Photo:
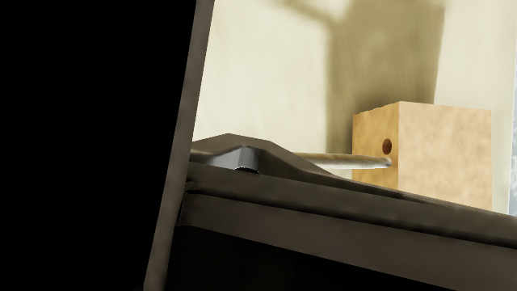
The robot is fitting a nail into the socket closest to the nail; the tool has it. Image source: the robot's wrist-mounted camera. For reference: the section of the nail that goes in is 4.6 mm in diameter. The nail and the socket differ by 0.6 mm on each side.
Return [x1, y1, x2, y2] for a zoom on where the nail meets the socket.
[300, 120, 420, 240]
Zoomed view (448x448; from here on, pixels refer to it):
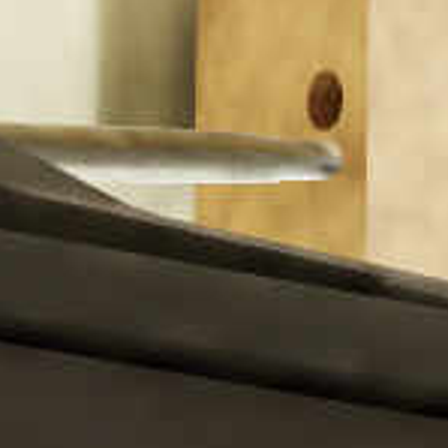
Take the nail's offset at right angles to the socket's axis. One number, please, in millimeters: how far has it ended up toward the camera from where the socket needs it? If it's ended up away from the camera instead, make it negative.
+2.6 mm
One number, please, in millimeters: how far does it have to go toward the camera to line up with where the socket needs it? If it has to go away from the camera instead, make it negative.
-2.6 mm
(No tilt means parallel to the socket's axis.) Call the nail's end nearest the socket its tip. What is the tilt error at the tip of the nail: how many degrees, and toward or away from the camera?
10° away from the camera
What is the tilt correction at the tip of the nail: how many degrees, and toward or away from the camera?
10° toward the camera
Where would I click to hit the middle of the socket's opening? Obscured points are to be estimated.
(324, 100)
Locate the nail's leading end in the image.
(330, 160)
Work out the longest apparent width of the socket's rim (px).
63 px
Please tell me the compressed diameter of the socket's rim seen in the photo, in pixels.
36 px
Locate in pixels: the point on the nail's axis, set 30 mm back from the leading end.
(51, 152)
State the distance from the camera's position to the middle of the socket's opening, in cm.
14.2 cm
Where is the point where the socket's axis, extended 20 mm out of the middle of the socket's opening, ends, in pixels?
(126, 87)
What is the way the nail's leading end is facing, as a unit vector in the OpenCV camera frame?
[0.90, 0.04, 0.42]
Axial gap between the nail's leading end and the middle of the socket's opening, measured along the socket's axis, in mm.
0.7 mm
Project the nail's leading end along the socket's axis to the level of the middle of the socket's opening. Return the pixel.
(337, 160)
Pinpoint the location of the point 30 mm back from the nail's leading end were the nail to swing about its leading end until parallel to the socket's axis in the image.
(21, 143)
